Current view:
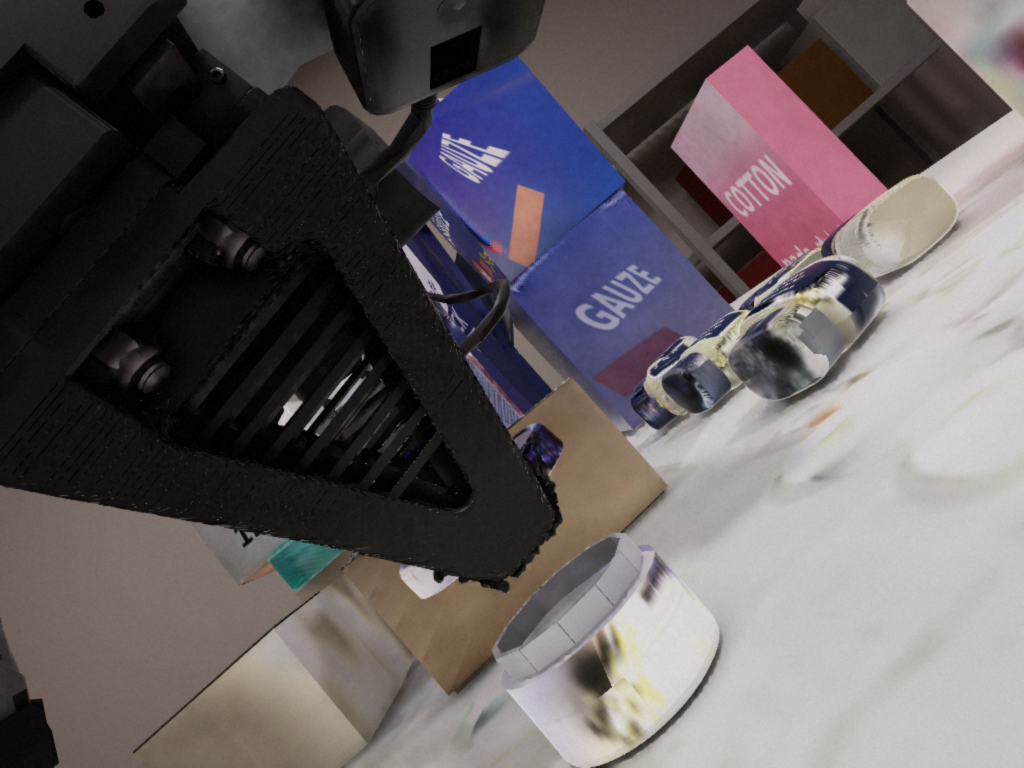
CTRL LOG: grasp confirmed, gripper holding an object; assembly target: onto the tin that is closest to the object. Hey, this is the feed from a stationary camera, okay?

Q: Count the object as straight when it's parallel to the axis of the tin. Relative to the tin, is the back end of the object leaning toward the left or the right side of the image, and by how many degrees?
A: Toward the left side, 6 degrees
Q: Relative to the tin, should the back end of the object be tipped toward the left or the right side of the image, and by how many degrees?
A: Toward the right side, 6 degrees
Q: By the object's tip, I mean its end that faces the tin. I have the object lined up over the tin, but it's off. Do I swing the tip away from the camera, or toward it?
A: Toward the camera.
